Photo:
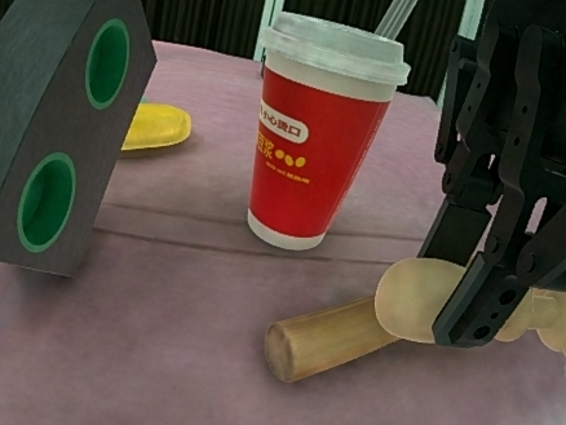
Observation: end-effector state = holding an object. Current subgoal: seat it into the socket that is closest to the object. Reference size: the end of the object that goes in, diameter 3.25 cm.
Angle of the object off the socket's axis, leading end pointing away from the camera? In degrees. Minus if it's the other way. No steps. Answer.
0.3

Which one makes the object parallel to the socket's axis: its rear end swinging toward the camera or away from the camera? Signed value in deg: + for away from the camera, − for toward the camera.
0.3

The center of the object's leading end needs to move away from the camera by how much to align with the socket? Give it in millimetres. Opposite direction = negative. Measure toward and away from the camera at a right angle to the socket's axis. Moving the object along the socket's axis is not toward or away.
-14.2

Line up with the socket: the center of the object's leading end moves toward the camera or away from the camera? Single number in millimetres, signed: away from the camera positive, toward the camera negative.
-14.2

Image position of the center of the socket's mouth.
[49, 203]

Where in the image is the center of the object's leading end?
[380, 292]

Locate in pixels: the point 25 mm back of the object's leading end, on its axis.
[435, 301]

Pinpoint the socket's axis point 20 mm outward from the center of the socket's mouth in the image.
[95, 219]

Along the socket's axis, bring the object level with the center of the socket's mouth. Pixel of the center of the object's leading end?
[65, 208]

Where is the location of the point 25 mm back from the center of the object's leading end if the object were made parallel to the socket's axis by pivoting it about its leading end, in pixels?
[435, 301]
